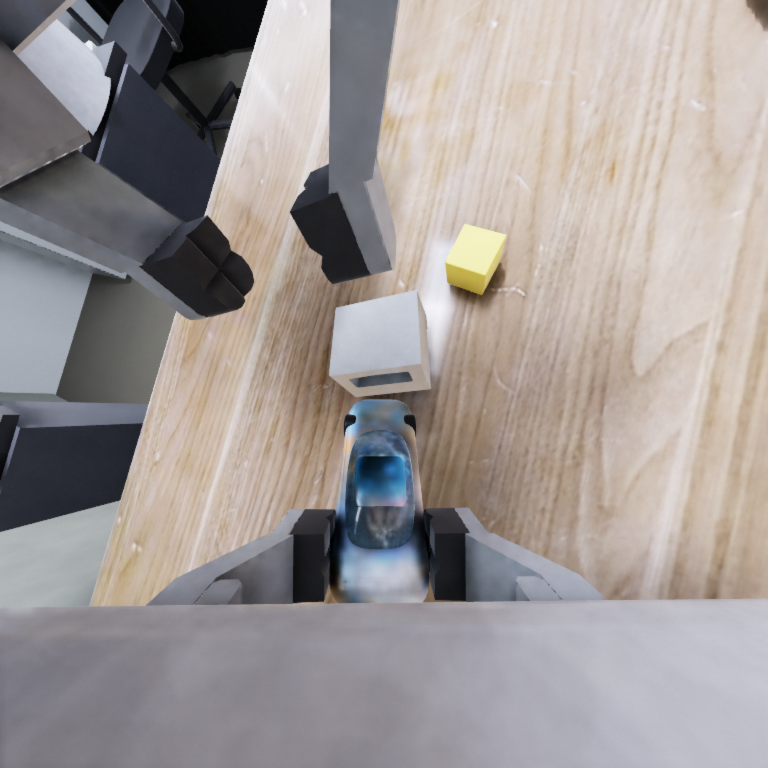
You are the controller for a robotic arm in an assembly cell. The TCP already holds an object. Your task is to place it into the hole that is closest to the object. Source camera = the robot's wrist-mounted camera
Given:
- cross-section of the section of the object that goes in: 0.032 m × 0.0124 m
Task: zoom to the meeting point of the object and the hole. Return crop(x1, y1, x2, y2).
crop(210, 320, 540, 650)
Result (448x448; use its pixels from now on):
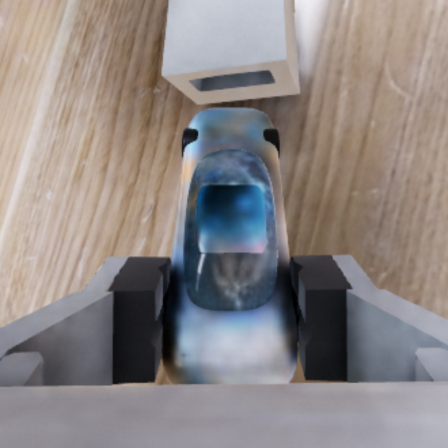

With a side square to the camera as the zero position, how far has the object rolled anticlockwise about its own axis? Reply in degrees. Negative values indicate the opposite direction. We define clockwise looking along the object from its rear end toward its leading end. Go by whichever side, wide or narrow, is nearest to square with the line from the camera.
0.3

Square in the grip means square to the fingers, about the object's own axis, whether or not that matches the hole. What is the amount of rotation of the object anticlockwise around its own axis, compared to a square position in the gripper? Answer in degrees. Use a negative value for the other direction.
0.3

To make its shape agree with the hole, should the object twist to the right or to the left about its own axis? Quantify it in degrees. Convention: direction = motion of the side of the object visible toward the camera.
18.0 degrees left

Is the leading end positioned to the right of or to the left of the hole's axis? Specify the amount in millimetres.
0.2 mm left

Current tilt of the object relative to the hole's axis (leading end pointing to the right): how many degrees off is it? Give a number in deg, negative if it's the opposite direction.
-0.4

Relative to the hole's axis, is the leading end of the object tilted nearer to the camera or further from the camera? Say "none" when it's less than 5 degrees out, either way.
further

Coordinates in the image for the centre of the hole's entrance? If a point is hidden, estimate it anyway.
(231, 81)

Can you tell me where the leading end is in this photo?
(230, 108)

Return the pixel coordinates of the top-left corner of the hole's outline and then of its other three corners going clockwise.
(186, 79), (269, 68), (276, 83), (199, 92)

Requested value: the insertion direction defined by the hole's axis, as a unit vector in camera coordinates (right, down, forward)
[0.01, -0.92, 0.39]

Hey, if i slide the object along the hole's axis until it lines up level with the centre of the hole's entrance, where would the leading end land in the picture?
(231, 76)
